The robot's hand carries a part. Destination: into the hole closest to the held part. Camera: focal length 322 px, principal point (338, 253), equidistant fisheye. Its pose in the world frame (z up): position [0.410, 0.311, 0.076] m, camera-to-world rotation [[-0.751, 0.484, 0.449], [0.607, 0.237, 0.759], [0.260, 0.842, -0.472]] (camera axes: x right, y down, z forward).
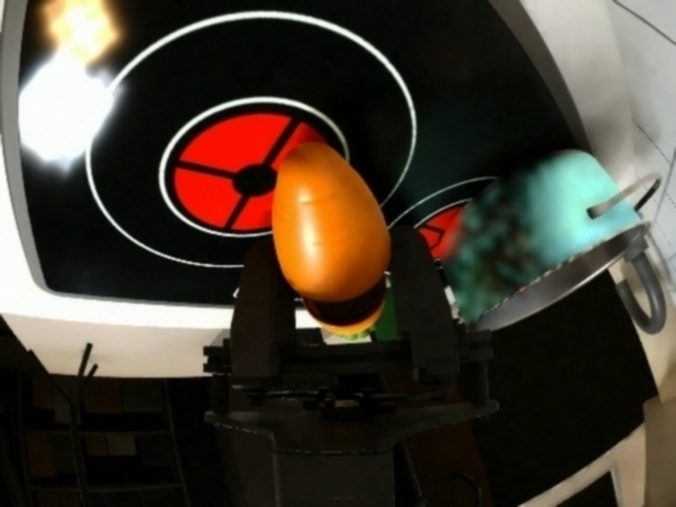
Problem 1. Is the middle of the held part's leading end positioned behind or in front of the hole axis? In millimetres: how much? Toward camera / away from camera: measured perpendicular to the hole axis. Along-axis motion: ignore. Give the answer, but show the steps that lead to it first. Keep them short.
Leading end at (344, 279), hole at (342, 285)
Gap along the axis ≈ 9.9 mm
Pushed straight in, it lands at (347, 288)
Its miss has a component of 5.0 px toward the viewer
Scale that way ≈ 2.16 px/mm
Offset = 5.0 / 2.16 = 2.3 mm
Answer: 2.3 mm in front
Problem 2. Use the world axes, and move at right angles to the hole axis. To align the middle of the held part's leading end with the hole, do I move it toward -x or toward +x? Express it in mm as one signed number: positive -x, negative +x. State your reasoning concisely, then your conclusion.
Move to the right ≈ -1.6 mm, along [-0.87, 0.49, -0.06]
Move away from the viewer ≈ 2.3 mm, along [0.06, -0.02, -1.00]
x: -1.6 × -0.87 + 2.3 × 0.06 = 1.5 mm
Answer: -1.5
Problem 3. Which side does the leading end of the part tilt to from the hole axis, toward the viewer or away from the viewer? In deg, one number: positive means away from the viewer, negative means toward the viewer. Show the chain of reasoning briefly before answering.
If it were straight, the part would be seen about 24° from end-on
It's seen about 27° from end-on
Its back end leans 27 - 24 = 3° away from the viewer, so its leading end points toward the viewer
Answer: -3
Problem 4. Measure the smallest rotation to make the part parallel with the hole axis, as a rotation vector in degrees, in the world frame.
[-3, 1, 1]
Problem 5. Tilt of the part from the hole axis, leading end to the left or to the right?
left
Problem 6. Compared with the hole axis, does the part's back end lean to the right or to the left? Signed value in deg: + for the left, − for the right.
-2
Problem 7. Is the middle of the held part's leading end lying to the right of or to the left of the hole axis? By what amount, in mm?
1.6 mm right
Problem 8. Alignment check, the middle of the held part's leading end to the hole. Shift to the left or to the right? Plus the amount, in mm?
1.6 mm left
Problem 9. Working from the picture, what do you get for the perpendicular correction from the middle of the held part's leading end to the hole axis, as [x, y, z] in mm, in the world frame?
[1.5, -0.8, -2.2]
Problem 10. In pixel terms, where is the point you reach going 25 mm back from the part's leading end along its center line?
(334, 246)
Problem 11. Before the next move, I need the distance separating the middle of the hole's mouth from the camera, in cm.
13.8 cm
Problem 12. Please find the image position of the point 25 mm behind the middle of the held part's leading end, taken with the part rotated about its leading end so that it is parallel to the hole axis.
(333, 250)
